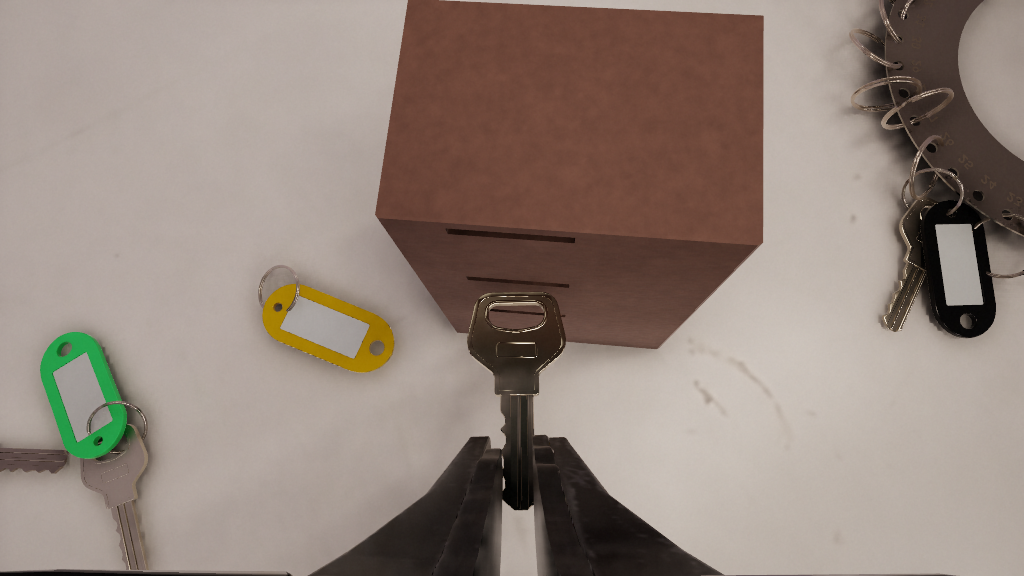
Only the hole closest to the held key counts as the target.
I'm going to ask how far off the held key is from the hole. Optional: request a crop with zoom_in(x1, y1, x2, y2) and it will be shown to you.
zoom_in(390, 250, 710, 570)
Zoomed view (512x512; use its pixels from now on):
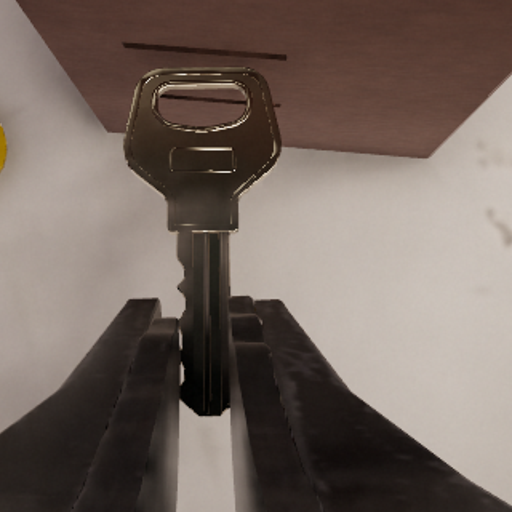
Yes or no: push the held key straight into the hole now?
No. Swing the held key's rear end 6° left and 9° away from the camera, pivoting on its leading end. Shift the held key 1.7 mm toward the camera. Then push it straight in.
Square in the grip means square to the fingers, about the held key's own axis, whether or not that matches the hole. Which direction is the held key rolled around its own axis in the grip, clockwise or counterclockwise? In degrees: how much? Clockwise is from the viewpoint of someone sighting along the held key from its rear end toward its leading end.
0°
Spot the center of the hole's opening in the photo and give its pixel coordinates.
(204, 51)
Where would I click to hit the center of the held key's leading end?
(201, 69)
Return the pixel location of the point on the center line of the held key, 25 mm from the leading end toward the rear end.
(203, 228)
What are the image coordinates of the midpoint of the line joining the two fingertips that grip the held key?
(201, 280)
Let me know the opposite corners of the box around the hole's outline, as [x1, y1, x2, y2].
[121, 42, 287, 60]
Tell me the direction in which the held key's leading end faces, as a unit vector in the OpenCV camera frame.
[-0.01, -0.92, 0.39]
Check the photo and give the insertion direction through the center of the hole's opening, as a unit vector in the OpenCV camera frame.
[0.09, -0.96, 0.25]
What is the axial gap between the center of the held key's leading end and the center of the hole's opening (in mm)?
2.4 mm
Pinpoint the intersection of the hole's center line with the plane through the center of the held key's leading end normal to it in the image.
(202, 66)
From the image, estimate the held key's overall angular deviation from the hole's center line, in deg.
10°
